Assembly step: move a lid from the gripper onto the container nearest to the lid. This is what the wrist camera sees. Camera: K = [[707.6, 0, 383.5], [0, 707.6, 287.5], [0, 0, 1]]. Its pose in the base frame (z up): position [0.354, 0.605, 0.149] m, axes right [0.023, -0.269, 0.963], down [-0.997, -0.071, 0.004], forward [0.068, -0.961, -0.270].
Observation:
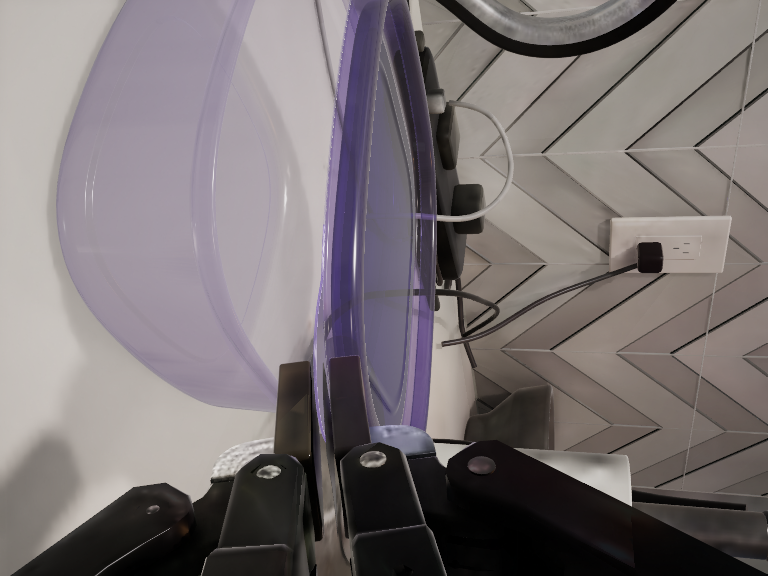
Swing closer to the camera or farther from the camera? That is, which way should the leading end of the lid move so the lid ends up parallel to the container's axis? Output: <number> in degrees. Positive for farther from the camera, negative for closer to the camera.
5
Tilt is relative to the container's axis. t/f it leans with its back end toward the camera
false
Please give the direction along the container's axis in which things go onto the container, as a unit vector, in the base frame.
[0.00, 0.00, -1.00]
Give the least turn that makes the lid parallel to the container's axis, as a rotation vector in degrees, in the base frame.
[-5, -1, 0]
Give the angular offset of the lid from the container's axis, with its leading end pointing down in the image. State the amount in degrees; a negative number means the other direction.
0
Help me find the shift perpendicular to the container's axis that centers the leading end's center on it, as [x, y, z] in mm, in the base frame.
[20.1, 5.1, 0.0]
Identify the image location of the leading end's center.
x=385, y=246
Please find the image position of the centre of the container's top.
x=333, y=193
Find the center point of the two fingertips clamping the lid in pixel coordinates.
x=317, y=395
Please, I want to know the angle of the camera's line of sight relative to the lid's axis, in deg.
80°
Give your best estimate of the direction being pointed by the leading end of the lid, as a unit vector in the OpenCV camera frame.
[-0.98, 0.00, 0.18]
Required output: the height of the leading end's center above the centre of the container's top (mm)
19.3 mm
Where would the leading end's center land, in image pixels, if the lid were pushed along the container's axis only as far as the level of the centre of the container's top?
x=336, y=247
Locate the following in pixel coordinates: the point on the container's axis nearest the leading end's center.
x=382, y=191
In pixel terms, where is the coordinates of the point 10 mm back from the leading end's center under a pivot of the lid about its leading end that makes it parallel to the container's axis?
x=410, y=246
